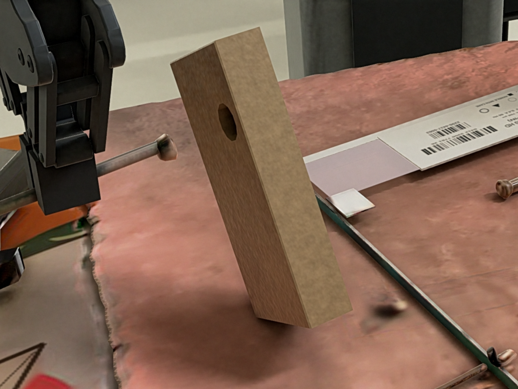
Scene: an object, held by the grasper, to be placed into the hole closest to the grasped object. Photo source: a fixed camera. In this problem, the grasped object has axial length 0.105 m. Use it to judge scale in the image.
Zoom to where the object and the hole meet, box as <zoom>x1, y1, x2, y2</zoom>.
<zoom>50, 0, 280, 230</zoom>
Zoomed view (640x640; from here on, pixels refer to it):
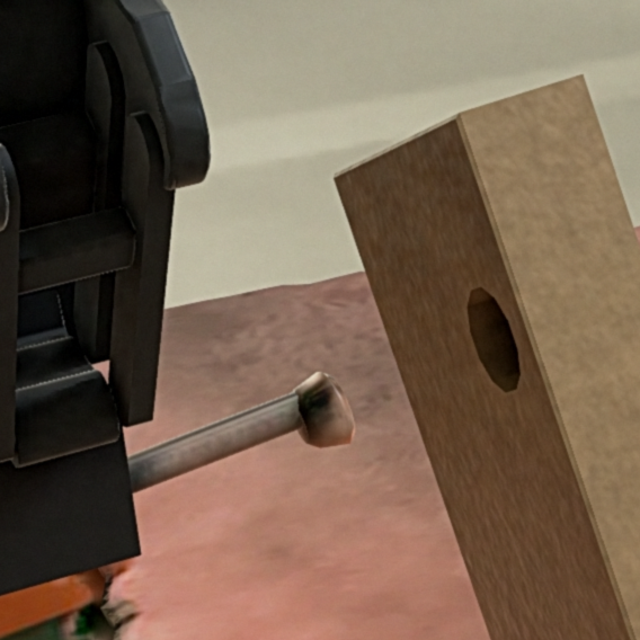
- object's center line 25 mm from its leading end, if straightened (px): [146, 472]

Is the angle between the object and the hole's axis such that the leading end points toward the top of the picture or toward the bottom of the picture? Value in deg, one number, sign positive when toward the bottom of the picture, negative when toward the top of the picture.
-2.2

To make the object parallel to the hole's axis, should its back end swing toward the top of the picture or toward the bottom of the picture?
up
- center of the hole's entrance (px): [493, 340]

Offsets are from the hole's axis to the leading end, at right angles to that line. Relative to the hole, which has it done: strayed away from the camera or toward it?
away
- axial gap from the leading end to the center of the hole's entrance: 18 mm

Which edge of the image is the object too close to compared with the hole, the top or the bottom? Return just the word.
bottom
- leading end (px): [342, 404]
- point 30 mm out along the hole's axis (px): [261, 420]
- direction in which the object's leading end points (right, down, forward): [0.88, -0.37, 0.29]
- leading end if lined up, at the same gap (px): [357, 387]
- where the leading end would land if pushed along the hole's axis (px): [475, 358]

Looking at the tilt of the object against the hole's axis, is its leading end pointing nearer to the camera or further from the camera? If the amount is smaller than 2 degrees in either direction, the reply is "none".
nearer

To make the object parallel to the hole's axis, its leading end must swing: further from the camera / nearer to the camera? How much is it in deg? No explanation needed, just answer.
further, 4.3 degrees
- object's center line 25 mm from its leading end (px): [145, 481]
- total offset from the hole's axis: 8 mm
